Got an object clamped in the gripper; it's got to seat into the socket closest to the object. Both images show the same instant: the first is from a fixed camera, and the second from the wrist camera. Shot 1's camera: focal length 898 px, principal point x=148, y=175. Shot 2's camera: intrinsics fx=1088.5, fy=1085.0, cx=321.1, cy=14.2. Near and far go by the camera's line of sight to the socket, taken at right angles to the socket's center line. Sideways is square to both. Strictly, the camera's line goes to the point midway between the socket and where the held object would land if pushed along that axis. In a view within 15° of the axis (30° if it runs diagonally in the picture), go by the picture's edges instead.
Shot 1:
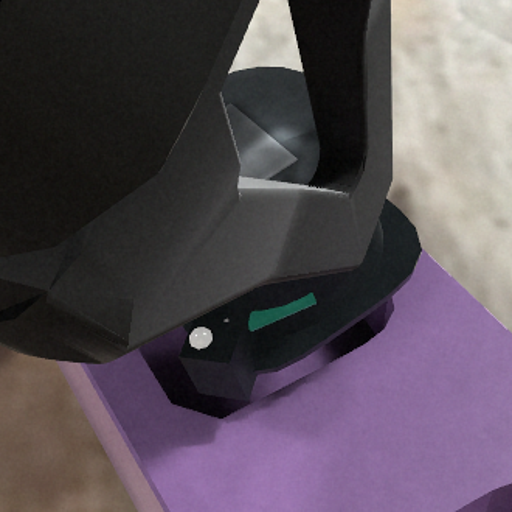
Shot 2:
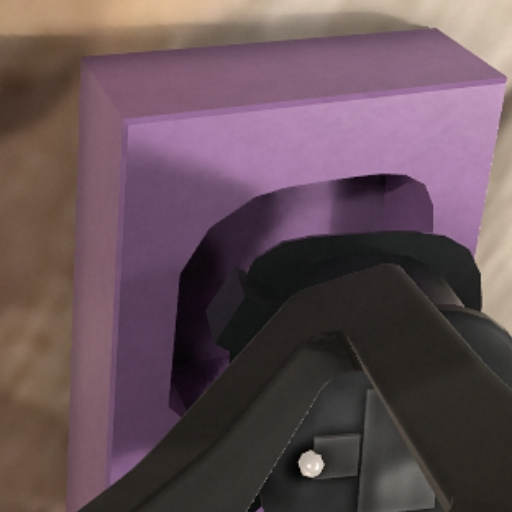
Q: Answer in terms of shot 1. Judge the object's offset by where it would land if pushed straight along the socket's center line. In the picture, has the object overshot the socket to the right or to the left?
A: It has overshot to the right.
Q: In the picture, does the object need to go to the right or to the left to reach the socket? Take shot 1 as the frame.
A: It needs to go to the left.
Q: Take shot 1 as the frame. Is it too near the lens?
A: Yes
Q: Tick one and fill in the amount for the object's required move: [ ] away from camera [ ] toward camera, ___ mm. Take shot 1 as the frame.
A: Away from camera, 2.3 mm
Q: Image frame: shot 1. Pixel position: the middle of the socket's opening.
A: x=242, y=284
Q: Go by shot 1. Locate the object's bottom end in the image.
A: x=265, y=261
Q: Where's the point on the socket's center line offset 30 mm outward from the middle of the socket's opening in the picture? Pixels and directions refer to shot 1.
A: x=239, y=134
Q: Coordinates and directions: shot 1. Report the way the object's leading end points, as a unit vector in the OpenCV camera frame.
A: [0.35, 0.70, 0.63]
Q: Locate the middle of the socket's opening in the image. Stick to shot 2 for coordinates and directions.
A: x=307, y=299
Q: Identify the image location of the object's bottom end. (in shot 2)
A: x=341, y=354
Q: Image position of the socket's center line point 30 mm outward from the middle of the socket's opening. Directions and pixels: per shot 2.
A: x=418, y=446
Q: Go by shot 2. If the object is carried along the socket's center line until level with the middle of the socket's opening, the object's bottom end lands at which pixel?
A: x=316, y=319
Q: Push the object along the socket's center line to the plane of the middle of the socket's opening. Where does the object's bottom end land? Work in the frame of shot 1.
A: x=265, y=296
